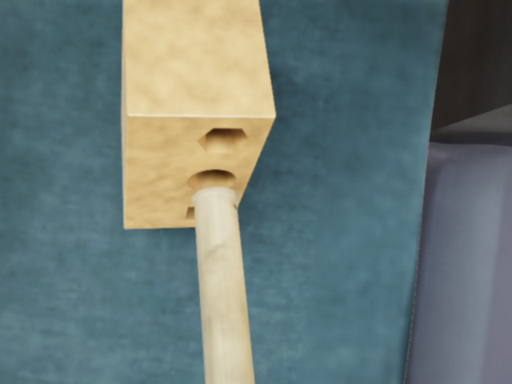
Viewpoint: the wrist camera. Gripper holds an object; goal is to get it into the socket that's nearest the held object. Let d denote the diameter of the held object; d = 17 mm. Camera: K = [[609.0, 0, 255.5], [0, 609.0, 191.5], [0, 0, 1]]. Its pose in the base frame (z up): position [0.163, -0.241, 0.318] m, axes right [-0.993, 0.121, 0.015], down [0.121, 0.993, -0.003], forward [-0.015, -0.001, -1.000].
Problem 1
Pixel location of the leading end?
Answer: (215, 199)

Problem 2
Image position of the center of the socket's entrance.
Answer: (211, 181)

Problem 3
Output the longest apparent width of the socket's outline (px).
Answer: 49 px

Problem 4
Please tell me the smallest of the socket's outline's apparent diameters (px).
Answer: 22 px

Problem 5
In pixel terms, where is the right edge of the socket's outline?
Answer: (236, 178)

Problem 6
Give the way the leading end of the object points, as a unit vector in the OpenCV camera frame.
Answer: [-0.10, -0.85, 0.52]

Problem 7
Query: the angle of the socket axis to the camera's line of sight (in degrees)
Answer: 64 degrees

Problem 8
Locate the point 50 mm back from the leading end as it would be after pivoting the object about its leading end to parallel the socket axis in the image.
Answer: (228, 339)

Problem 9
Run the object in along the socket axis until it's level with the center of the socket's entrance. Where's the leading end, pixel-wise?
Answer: (213, 181)

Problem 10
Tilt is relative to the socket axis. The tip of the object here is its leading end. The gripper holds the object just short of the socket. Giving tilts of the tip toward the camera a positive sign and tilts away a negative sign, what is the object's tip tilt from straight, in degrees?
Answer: -6°

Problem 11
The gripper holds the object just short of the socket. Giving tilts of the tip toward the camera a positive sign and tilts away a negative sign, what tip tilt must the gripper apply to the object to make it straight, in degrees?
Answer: +6°

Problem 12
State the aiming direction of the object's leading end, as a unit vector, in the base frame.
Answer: [-0.01, -0.86, -0.52]

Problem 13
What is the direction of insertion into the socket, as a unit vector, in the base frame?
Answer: [0.00, -0.91, -0.42]

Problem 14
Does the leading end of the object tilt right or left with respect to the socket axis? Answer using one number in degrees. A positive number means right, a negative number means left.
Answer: +1

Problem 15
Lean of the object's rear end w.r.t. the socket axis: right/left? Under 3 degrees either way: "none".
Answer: none

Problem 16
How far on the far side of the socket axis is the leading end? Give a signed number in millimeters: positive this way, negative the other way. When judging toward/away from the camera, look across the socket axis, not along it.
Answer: +0.2

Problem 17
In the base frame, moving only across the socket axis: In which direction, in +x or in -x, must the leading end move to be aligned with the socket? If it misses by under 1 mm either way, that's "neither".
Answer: neither

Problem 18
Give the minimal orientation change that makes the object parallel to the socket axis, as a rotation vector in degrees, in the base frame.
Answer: [-6, 0, 0]
